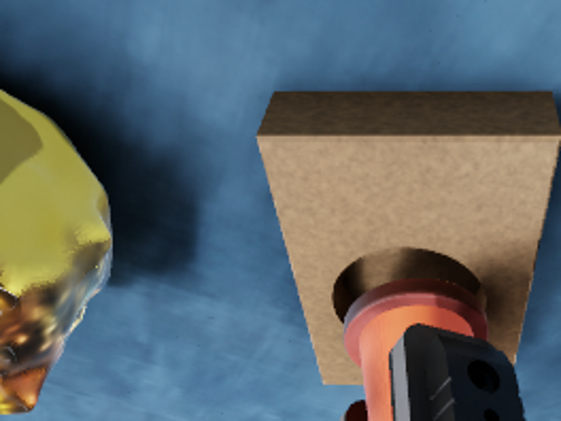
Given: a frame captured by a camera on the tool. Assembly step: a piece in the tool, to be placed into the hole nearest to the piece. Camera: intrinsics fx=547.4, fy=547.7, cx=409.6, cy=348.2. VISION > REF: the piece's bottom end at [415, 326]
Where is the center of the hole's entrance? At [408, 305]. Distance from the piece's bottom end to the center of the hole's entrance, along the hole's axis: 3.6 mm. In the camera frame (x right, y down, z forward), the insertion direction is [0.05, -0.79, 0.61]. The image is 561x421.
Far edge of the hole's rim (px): [406, 352]
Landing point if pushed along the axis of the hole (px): [415, 315]
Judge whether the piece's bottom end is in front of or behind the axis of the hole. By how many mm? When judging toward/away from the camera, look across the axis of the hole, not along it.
Behind, 3 mm
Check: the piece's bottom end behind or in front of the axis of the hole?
Behind
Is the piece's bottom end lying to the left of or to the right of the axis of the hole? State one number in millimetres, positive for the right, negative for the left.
2
